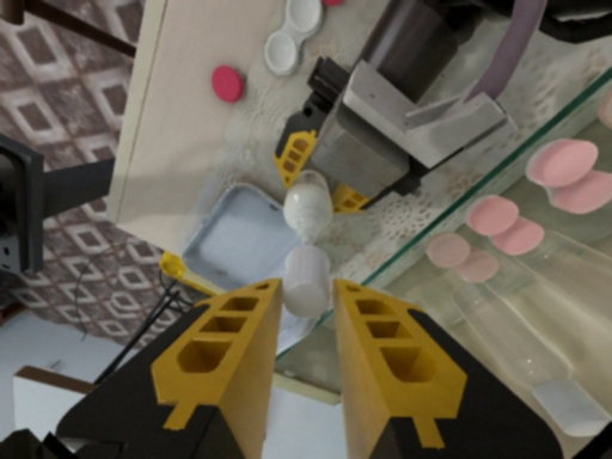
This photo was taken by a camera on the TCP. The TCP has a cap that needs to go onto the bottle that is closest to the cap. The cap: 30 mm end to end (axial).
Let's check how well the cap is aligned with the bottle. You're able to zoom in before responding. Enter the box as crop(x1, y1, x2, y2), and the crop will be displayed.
crop(250, 210, 370, 330)
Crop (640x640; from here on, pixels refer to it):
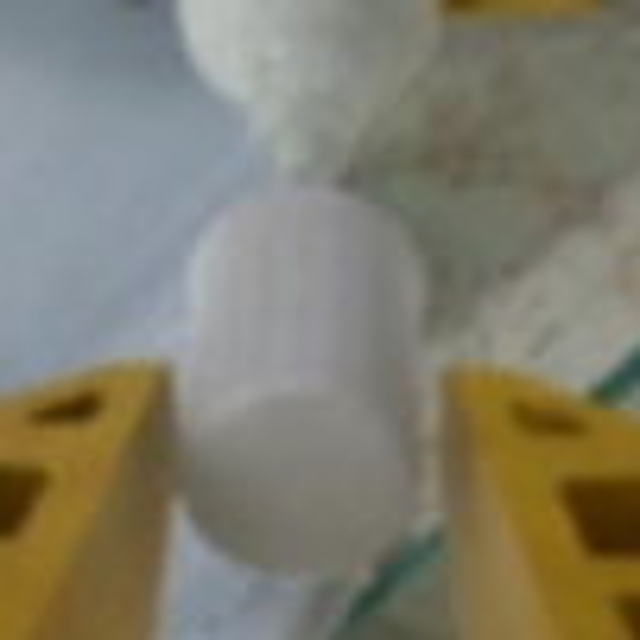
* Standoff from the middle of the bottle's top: 23.3 mm
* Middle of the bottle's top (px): (307, 176)
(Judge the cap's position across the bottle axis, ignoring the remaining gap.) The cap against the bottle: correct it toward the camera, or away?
away
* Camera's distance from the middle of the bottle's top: 13.3 cm
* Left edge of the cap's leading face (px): (190, 281)
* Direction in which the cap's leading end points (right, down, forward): [0.02, -0.39, 0.92]
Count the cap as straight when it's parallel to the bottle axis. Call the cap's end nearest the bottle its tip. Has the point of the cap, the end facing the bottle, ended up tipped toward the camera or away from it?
Away from it
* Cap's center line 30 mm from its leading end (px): (299, 491)
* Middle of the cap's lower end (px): (305, 285)
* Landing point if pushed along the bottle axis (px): (309, 166)
